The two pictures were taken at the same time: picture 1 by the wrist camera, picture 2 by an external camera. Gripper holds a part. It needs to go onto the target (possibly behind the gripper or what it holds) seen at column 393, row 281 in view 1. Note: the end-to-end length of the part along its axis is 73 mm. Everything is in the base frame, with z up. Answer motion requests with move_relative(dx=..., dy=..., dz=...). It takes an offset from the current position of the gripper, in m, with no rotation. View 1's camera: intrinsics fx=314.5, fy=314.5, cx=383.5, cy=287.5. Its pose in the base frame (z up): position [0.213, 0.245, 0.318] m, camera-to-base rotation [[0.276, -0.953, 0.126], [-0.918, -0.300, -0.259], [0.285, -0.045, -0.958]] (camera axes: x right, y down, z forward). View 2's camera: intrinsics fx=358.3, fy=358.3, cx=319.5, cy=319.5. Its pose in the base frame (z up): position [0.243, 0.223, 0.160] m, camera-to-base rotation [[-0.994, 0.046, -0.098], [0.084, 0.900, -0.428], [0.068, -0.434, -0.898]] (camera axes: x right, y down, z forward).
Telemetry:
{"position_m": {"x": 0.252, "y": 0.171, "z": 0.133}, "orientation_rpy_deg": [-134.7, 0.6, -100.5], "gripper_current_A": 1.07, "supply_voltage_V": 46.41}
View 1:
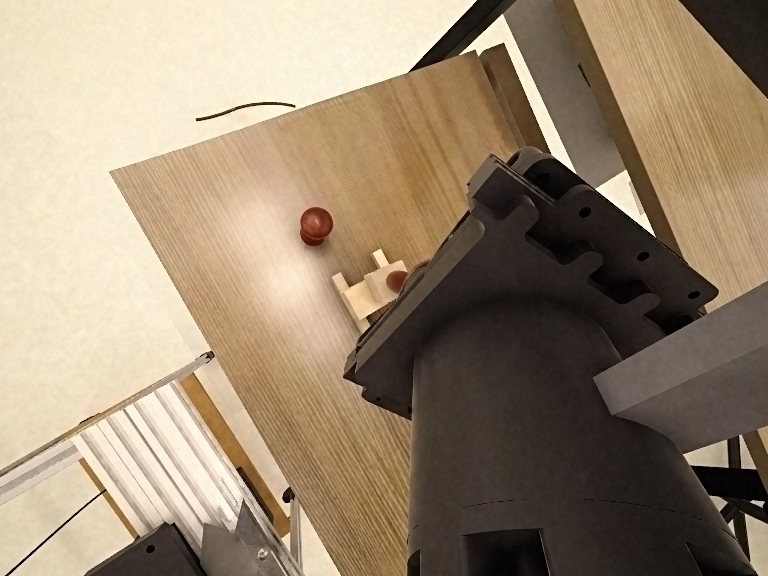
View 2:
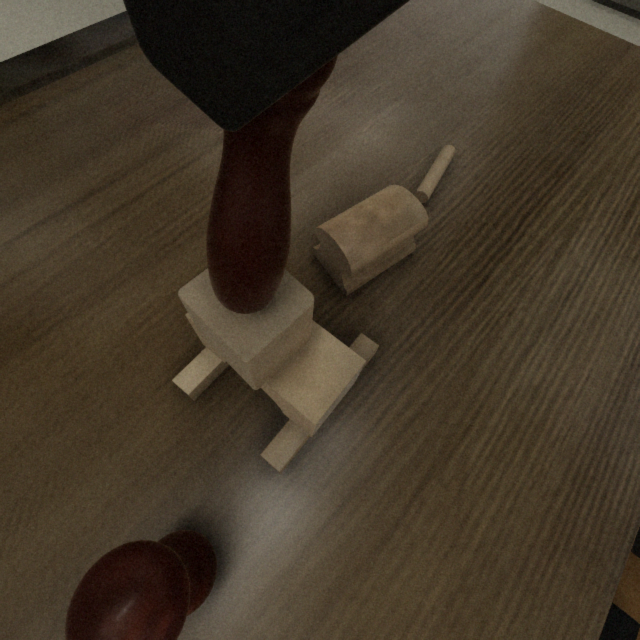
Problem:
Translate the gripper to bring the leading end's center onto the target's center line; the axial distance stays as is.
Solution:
move_relative(dx=0.000, dy=0.000, dz=0.000)
